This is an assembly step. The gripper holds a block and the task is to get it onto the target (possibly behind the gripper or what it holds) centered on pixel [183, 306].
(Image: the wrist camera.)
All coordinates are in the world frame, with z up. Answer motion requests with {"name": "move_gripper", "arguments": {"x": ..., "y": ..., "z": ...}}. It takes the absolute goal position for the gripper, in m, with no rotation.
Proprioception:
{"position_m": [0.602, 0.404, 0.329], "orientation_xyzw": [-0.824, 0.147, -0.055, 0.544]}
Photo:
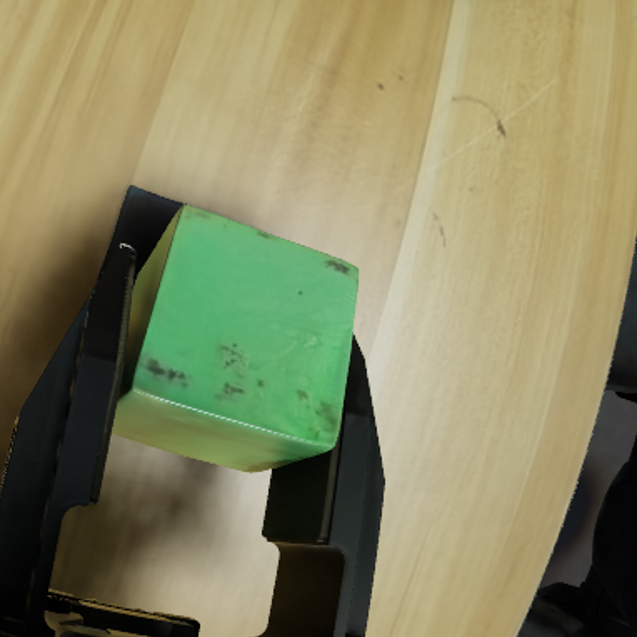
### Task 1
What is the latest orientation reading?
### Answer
[-0.824, 0.147, -0.055, 0.544]
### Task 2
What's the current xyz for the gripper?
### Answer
[0.602, 0.404, 0.329]
